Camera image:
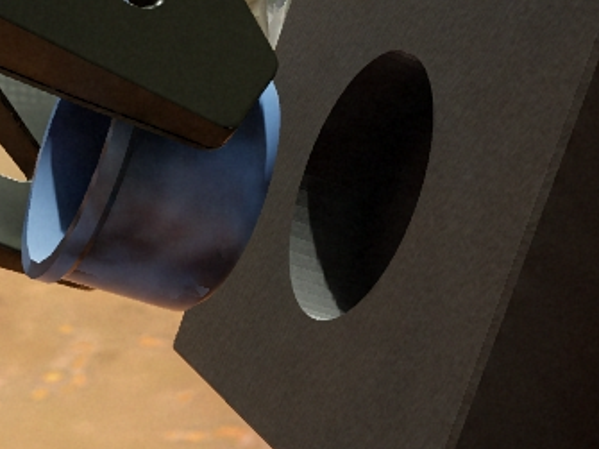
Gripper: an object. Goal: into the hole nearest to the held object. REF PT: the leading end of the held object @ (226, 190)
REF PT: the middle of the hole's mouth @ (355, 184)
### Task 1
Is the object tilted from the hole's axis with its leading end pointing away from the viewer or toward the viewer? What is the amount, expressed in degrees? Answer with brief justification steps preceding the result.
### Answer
If it were straight, the object would be seen about 71° from end-on
It's seen about 71° from end-on
Its back end leans 71 - 71 = 0°
Answer: 0°
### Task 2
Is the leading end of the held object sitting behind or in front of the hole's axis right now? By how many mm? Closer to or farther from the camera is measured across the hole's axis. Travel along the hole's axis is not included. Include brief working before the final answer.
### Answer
Leading end at (226, 190), hole at (355, 184)
Gap along the axis ≈ 15.3 mm
Pushed straight in, it lands at (333, 225)
Its miss has a component of 7.5 px away from the viewer
Scale that way ≈ 3.25 px/mm
Offset = 7.5 / 3.25 = 2.3 mm
Answer: 2.3 mm behind
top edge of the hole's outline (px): (401, 49)
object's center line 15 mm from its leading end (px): (113, 151)
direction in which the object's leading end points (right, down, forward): [0.87, 0.28, 0.40]
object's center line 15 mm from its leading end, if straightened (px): (112, 152)
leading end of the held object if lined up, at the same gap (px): (247, 146)
